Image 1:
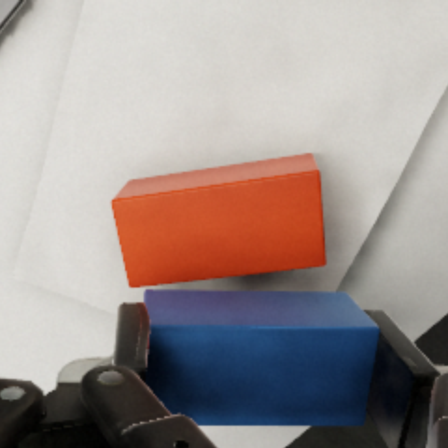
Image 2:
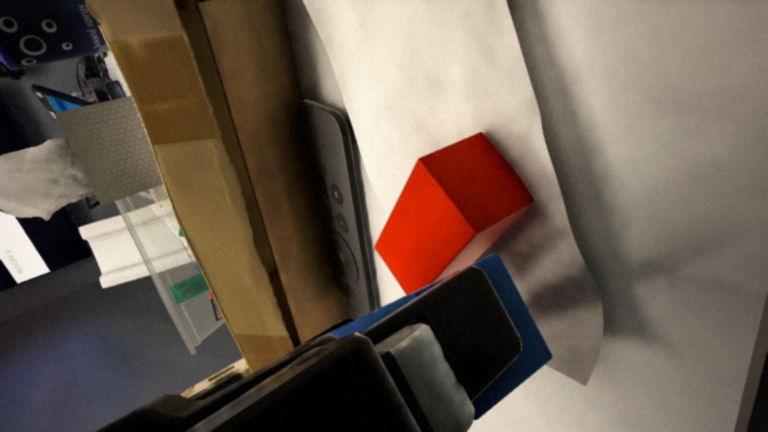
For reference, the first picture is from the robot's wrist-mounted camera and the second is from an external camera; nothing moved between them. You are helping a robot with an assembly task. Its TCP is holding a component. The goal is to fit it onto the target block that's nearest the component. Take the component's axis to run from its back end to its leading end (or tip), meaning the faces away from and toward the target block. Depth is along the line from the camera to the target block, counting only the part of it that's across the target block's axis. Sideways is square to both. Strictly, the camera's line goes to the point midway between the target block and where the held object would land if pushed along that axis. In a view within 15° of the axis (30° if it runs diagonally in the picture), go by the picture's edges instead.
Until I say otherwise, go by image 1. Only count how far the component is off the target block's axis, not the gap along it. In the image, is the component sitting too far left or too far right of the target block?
Right
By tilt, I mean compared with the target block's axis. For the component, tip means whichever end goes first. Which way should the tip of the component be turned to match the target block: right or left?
Right
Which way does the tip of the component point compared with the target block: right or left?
Left
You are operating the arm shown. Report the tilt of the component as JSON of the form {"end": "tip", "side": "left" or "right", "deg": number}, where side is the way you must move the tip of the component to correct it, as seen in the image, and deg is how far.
{"end": "tip", "side": "right", "deg": 9}
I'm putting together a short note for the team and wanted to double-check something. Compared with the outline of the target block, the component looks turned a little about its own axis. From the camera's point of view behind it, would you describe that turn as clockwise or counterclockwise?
Clockwise
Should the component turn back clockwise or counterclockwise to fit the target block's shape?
counterclockwise
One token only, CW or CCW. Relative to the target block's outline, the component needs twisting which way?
CCW
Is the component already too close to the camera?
No
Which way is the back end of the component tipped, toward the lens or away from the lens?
Toward the lens
